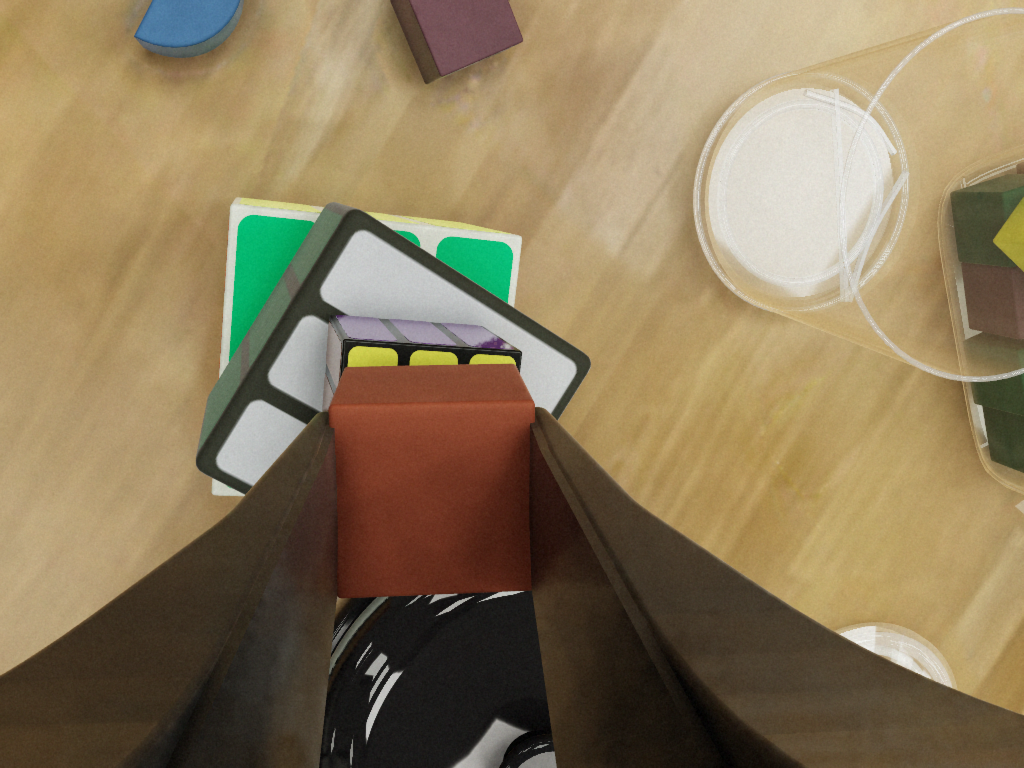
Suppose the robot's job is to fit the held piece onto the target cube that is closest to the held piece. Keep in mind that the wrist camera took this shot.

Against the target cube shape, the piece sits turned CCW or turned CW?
CCW

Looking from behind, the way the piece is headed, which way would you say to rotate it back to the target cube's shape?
Clockwise.

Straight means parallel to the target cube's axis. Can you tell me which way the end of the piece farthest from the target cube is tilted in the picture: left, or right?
Left

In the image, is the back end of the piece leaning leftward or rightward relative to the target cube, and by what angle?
Leftward, 9°

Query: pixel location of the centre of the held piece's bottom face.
(432, 447)

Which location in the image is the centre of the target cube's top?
(427, 433)

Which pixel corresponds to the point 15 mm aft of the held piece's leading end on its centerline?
(433, 476)

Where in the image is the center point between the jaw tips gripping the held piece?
(425, 429)

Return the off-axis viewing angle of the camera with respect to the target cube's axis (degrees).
18

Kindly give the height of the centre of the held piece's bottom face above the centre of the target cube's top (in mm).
7.0

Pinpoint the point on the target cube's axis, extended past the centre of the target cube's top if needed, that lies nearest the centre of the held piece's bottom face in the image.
(435, 445)

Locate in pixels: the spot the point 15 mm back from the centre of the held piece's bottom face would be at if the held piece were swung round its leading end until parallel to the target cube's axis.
(451, 475)

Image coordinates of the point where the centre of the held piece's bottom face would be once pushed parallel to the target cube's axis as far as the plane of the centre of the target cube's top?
(424, 435)

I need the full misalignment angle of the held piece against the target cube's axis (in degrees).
9

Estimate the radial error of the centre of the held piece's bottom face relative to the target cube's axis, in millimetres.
0.5
